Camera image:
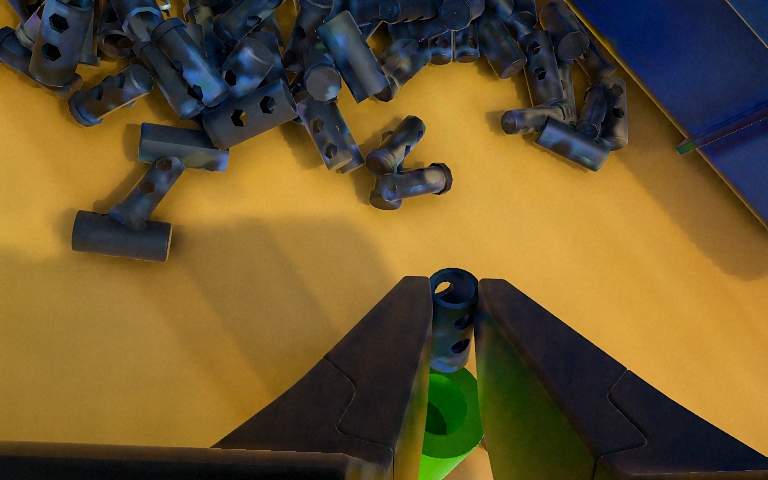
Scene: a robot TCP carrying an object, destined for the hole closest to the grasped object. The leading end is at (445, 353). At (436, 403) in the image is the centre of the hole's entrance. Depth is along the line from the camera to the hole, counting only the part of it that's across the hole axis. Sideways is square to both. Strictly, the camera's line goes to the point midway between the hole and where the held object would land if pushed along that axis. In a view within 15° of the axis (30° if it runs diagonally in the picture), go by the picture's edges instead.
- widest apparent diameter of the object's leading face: 48 px
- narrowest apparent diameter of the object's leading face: 39 px
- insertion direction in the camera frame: [-0.25, 0.57, 0.78]
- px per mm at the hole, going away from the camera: 5.1
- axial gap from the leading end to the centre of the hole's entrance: 0.25 cm
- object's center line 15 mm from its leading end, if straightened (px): (476, 311)
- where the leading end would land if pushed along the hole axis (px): (441, 359)
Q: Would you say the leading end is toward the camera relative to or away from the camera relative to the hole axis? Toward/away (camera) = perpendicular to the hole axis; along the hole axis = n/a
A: away
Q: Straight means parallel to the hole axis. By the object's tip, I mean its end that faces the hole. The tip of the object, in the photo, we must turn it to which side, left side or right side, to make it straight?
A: left
